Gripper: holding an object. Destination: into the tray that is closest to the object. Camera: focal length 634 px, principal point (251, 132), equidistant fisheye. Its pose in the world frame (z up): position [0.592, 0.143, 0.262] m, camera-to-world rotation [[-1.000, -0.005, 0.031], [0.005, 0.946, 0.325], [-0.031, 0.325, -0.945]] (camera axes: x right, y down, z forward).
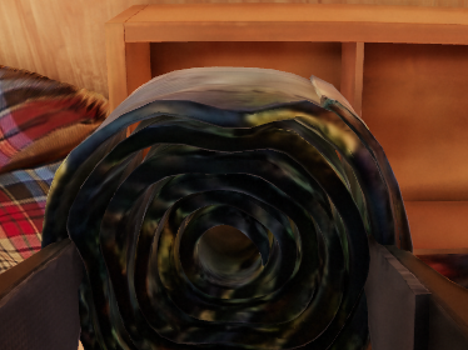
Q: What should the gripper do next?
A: Swing the object's tail end 5° further from the camera, pivoting on its leading end. Then guide it straight in.
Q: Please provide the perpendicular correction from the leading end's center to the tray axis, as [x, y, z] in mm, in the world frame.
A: [0.3, -0.7, 0.0]
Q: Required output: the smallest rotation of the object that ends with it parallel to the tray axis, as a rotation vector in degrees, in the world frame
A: [-5, 1, 0]
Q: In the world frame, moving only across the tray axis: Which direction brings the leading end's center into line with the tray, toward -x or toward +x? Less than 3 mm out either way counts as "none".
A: none
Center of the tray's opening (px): (240, 151)
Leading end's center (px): (236, 191)
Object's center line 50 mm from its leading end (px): (229, 260)
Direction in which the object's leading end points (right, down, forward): [0.02, -0.24, 0.97]
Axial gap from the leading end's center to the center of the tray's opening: 33.6 mm
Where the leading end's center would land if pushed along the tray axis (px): (241, 153)
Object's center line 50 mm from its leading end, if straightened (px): (226, 276)
